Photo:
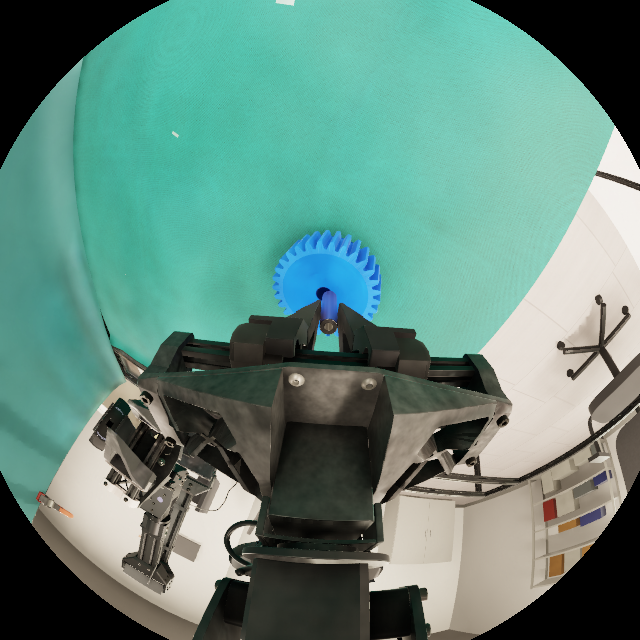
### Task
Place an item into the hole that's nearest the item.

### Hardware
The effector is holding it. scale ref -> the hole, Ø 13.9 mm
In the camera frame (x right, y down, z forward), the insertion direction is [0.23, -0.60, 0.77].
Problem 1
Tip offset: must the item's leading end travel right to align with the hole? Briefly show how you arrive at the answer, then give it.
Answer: Leading end at (329, 297), hole at (324, 294)
Gap along the axis ≈ 3.0 mm
Pushed straight in, it lands at (330, 295)
Its miss has a component of 6.0 px right
Scale that way ≈ 1.15 px/mm
Offset = 6.0 / 1.15 = 5.2 mm
Answer: no
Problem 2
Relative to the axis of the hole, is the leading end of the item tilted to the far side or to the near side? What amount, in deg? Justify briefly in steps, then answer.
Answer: Leading end at (329, 297)
50 mm back along its center line: (328, 324)
If it were straight, that would be at (315, 335)
The difference has a component of 13.0 px to the near side
At about 1.09 px/mm, that's 13.0 / 1.09 = 11.9 mm
Its rear end leans asin(11.9 / 50) = 14° that way, so its leading end points to the far side
Answer: 14° to the far side
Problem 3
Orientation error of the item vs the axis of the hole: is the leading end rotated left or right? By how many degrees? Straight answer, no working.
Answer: 7° left
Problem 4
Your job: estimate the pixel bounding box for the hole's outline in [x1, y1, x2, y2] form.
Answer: [316, 287, 331, 301]
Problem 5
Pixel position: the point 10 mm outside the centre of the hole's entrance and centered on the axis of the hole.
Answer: (321, 300)
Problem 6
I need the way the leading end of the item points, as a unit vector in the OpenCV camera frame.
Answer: [0.05, -0.45, 0.89]
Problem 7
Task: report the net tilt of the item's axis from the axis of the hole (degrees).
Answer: 15
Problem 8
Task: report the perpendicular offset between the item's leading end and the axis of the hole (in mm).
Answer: 5.4
